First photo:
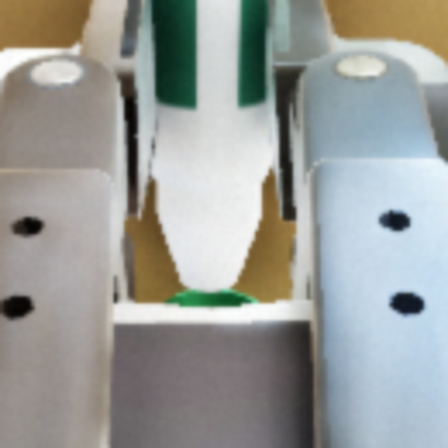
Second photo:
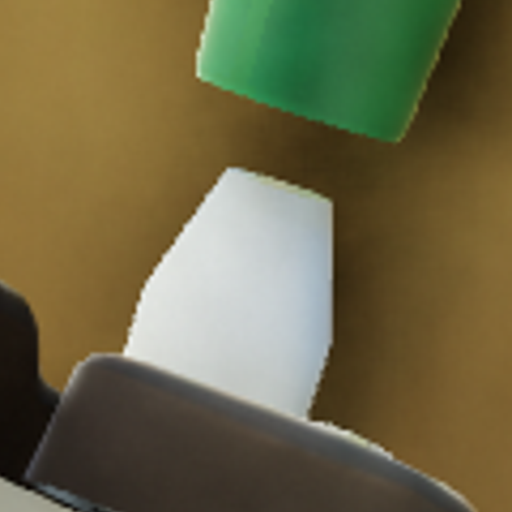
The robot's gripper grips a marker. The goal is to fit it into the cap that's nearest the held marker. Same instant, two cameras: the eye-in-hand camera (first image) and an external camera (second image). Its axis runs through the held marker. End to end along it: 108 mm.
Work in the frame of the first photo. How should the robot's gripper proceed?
It's lined up and straight, so slide it straight in.
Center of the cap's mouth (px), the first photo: [211, 314]
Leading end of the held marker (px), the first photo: [208, 278]
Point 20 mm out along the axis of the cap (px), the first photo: [213, 186]
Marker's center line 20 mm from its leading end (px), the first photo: [209, 147]
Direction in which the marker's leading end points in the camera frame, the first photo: [0.00, 0.95, 0.31]
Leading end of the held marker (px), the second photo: [279, 185]
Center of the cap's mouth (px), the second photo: [297, 108]
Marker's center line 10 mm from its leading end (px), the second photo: [238, 314]
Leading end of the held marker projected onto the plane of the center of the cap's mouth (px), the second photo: [304, 110]
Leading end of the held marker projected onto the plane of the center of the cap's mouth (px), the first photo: [208, 313]
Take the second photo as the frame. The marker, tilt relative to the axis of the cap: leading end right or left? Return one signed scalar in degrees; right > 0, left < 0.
-1
